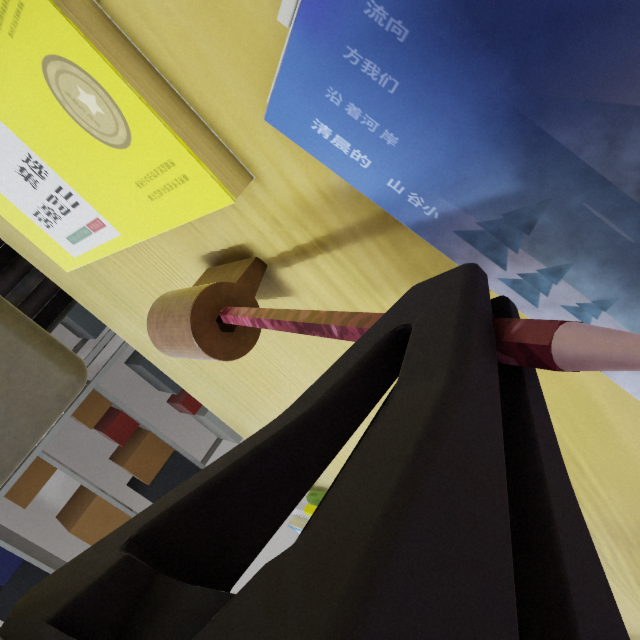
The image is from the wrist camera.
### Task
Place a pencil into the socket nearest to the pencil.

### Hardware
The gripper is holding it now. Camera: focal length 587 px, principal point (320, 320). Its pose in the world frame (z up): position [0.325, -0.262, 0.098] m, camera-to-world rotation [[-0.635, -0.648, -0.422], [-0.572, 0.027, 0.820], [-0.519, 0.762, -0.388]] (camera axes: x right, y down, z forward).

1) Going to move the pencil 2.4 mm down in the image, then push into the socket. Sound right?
Not yet. Swing the pencil's rear end 3° up in the image and 12° farther from the camera, pivoting on its leading end. Then make that move, and guide it straight in.
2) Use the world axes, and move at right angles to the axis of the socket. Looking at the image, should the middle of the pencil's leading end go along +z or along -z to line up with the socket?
+z
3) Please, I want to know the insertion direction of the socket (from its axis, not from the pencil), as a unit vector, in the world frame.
[0.00, 1.00, 0.00]
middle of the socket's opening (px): (227, 321)
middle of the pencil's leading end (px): (228, 314)
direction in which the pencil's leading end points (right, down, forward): [-0.40, -0.03, 0.92]
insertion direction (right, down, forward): [-0.57, 0.03, 0.82]
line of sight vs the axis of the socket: 26°
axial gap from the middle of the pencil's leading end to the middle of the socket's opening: 3.1 mm
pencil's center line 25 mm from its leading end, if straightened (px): (260, 312)
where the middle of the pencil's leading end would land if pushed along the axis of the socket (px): (225, 315)
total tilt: 12°
